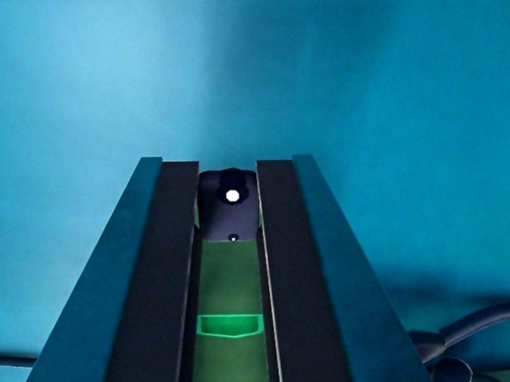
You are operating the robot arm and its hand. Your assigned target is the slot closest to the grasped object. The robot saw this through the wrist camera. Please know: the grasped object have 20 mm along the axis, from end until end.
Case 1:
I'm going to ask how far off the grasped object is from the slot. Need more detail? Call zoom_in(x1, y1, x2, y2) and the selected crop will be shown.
zoom_in(100, 92, 390, 382)
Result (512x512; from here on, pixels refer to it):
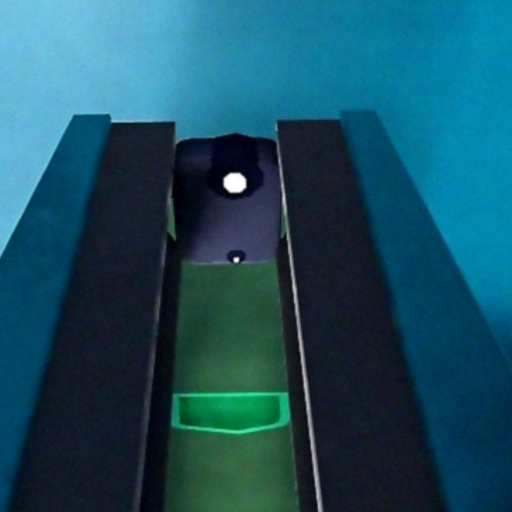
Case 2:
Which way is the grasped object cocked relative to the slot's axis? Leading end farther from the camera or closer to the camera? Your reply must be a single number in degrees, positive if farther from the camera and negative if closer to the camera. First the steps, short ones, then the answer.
If it were straight, the grasped object would be seen about 51° from end-on
It's seen about 41° from end-on
Its tail end leans 51 - 41 = 10° closer to the camera, so its leading end points farther from the camera
Answer: 10
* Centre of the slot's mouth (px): [229, 413]
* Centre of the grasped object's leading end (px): [228, 255]
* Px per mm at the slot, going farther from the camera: 5.3
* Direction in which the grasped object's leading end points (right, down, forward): [-0.02, 0.71, 0.70]
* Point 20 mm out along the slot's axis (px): [230, 309]
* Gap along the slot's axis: 29.5 mm
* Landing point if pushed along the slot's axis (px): [227, 415]
